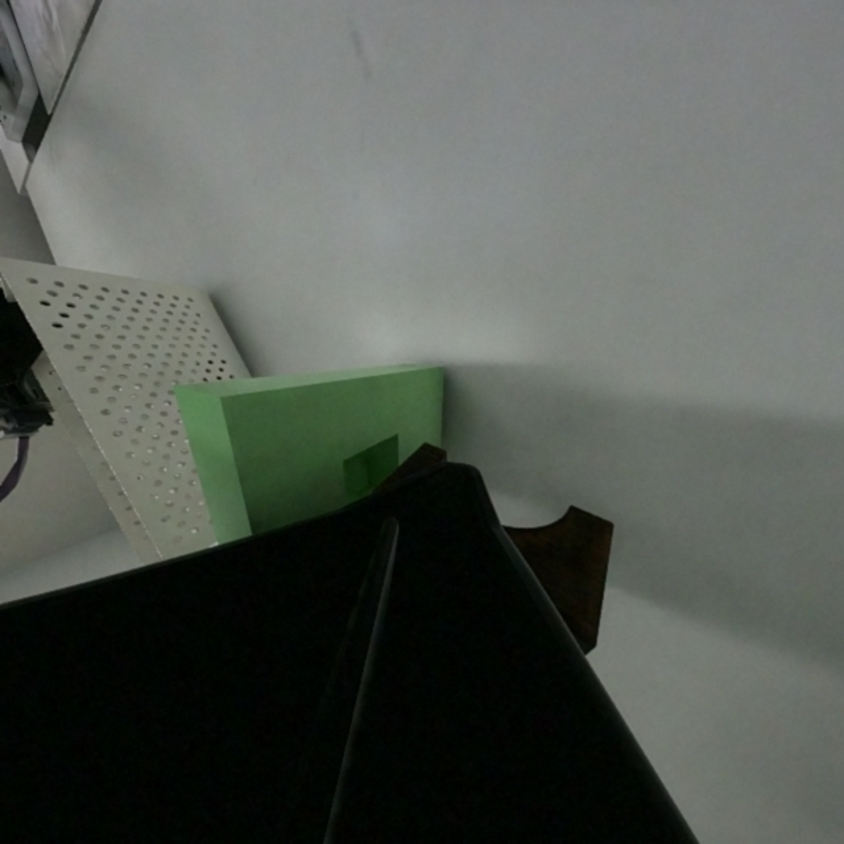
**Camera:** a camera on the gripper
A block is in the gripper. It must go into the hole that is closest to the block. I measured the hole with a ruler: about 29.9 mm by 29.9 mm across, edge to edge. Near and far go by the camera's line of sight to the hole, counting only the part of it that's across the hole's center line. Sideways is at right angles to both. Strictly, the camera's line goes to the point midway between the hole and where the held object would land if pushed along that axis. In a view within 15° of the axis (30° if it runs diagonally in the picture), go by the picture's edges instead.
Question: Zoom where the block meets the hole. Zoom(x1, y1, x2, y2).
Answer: zoom(260, 290, 680, 710)
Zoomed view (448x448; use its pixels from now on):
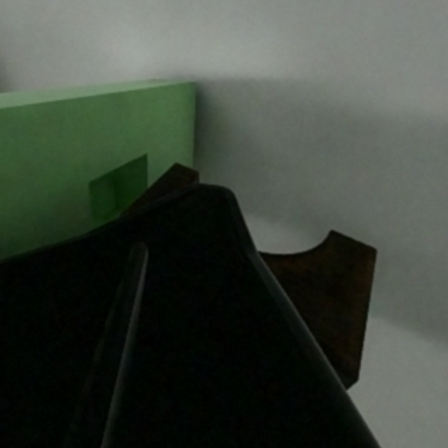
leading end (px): [154, 216]
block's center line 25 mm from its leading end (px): [217, 254]
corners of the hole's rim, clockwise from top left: [88, 182], [147, 152], [148, 219], [95, 265]
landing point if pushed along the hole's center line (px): [128, 206]
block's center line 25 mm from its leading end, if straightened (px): [222, 240]
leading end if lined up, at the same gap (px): [149, 213]

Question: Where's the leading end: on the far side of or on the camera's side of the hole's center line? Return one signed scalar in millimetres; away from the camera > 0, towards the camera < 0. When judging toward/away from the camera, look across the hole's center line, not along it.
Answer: 4

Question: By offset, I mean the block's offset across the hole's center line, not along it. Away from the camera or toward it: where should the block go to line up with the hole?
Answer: Toward it

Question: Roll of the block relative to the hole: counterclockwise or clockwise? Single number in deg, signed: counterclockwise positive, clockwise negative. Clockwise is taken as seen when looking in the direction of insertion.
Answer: 18

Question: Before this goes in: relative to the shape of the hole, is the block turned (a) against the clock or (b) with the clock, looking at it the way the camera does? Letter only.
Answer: a

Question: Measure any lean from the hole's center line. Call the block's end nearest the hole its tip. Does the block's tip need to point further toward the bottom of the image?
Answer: Yes

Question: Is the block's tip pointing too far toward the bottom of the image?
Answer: No

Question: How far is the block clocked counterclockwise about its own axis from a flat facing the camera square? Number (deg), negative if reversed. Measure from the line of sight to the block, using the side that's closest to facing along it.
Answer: -28
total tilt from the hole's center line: 9°
